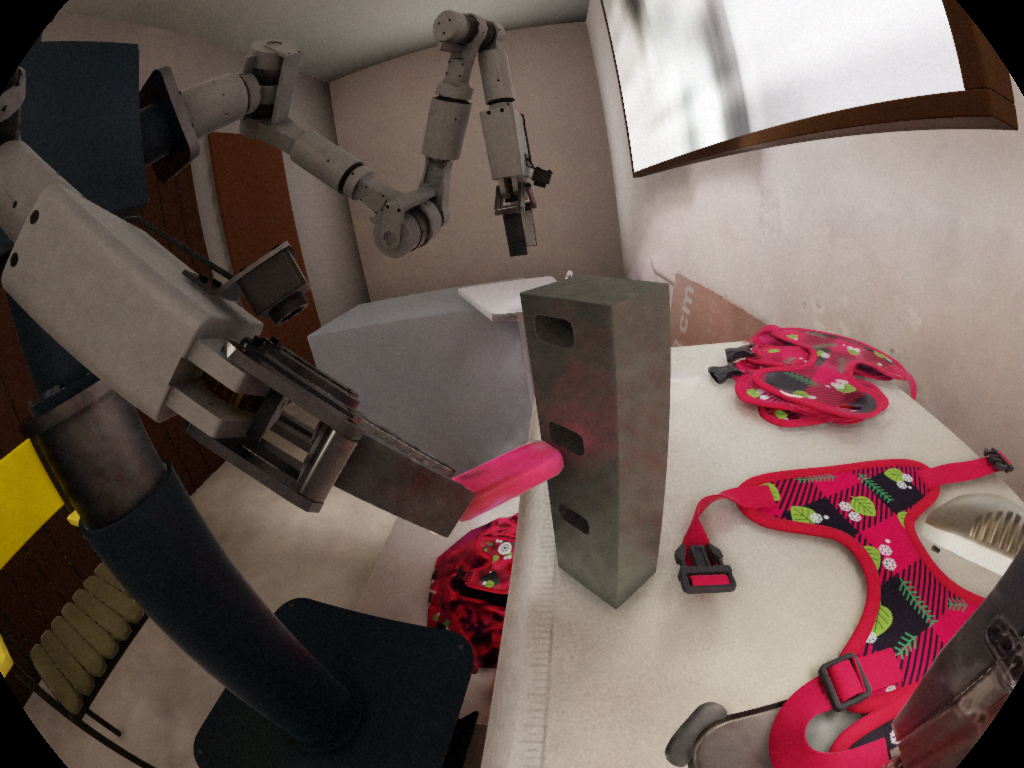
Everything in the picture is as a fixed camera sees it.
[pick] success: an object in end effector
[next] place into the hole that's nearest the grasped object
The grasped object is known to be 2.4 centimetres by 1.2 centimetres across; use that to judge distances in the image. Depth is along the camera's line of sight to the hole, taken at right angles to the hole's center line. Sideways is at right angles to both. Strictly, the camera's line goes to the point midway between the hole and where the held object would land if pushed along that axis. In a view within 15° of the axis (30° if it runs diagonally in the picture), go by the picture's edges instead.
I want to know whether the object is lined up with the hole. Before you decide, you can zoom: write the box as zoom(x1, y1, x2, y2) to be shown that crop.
zoom(440, 380, 610, 550)
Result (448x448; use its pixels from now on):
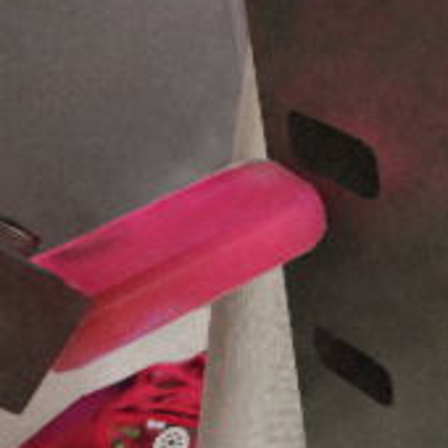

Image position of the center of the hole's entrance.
(331, 154)

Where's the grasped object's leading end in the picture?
(299, 191)

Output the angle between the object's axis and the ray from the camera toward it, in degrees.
63 degrees

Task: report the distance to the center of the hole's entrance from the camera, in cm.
20.5 cm

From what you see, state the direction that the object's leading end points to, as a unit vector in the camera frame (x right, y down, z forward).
[0.84, -0.33, 0.43]

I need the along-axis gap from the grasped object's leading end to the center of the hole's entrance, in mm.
4.9 mm

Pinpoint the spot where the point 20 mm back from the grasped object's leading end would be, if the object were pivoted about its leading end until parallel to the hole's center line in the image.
(220, 239)

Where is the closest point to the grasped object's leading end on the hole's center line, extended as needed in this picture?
(313, 165)

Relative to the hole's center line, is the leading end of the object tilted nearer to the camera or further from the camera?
Nearer

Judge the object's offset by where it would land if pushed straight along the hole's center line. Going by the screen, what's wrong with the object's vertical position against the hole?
It's low

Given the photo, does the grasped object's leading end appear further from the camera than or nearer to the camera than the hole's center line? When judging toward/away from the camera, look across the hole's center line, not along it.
Further

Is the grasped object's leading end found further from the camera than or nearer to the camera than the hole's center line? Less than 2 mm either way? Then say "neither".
Further
